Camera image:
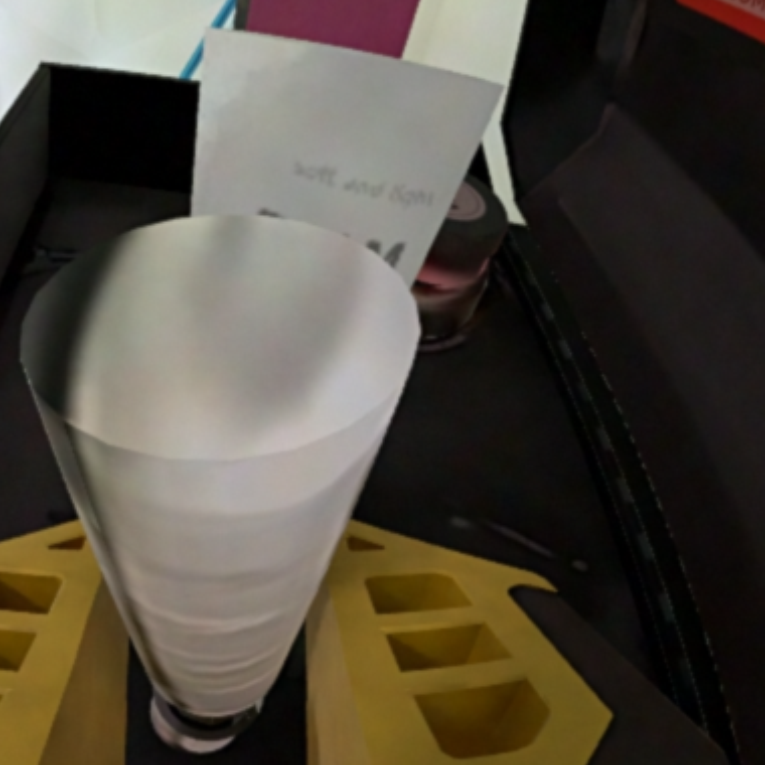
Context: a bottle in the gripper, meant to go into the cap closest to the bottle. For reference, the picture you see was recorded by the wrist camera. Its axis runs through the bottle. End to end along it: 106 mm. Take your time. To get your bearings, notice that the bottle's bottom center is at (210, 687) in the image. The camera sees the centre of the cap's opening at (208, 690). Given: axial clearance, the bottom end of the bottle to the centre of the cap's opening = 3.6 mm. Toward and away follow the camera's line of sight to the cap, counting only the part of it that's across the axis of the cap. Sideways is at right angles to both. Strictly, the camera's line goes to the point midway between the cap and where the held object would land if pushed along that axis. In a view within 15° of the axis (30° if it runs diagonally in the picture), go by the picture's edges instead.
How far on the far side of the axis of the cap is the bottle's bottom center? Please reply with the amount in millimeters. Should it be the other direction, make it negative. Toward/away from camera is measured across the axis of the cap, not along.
-0.2
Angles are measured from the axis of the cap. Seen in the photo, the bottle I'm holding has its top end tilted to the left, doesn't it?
Yes
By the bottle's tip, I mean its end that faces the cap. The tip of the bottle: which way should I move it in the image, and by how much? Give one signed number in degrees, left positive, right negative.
7°
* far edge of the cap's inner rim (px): (227, 655)
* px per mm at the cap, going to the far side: 4.3
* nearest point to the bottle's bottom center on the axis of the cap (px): (210, 686)
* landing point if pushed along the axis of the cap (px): (208, 691)
